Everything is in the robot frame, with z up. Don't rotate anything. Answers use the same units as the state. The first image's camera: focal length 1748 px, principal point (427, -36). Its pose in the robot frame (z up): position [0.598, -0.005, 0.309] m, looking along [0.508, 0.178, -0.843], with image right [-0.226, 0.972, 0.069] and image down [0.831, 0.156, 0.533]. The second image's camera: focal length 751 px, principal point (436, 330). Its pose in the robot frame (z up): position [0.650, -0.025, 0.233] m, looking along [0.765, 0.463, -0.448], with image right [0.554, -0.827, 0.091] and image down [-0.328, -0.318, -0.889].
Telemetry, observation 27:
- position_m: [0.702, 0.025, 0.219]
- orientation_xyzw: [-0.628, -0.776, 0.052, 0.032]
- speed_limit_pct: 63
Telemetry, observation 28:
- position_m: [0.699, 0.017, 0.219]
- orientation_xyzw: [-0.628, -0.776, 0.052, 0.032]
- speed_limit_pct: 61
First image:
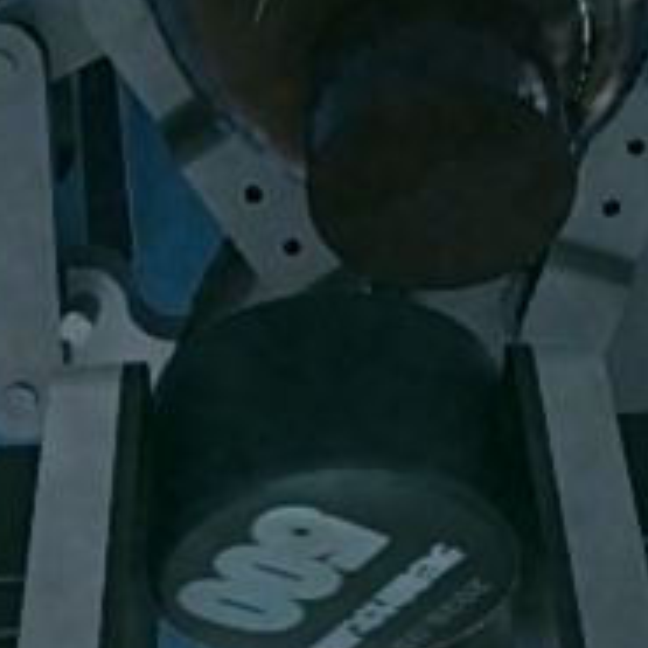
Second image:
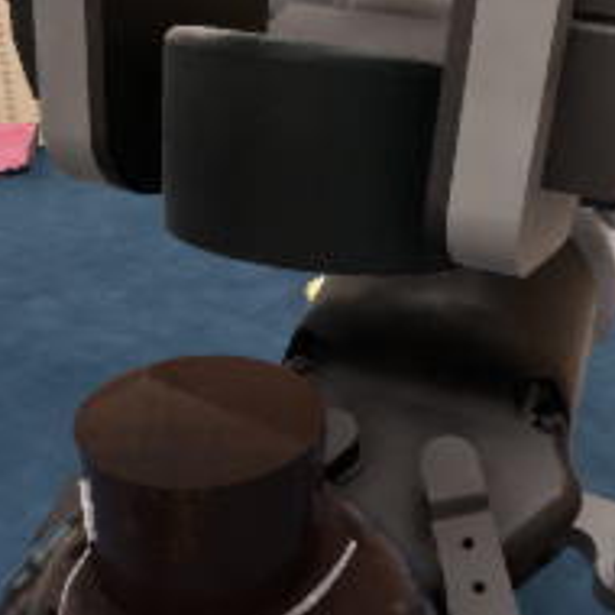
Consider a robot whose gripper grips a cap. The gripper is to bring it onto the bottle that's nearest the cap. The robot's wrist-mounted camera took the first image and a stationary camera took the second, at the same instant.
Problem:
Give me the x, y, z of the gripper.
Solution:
[0.699, 0.017, 0.219]

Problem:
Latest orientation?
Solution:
[-0.628, -0.776, 0.052, 0.032]
